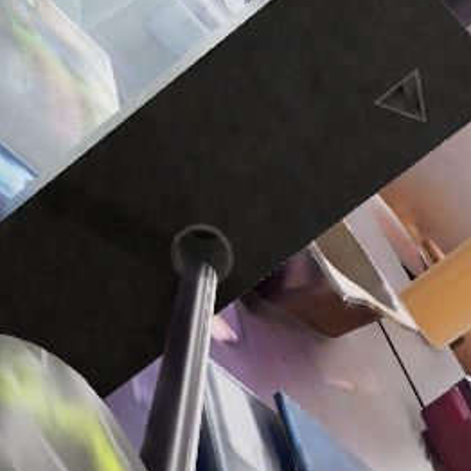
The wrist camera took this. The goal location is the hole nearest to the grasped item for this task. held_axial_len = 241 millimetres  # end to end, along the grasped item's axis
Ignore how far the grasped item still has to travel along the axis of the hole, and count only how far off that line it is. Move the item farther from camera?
No

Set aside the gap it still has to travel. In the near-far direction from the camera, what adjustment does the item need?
Move it nearer the camera.

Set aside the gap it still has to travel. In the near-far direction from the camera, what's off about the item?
It's too far from the camera.

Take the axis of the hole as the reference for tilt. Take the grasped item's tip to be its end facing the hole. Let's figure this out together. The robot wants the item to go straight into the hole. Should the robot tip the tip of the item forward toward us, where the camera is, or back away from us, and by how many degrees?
Forward toward us, 3.6 degrees.

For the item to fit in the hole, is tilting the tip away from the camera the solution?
No
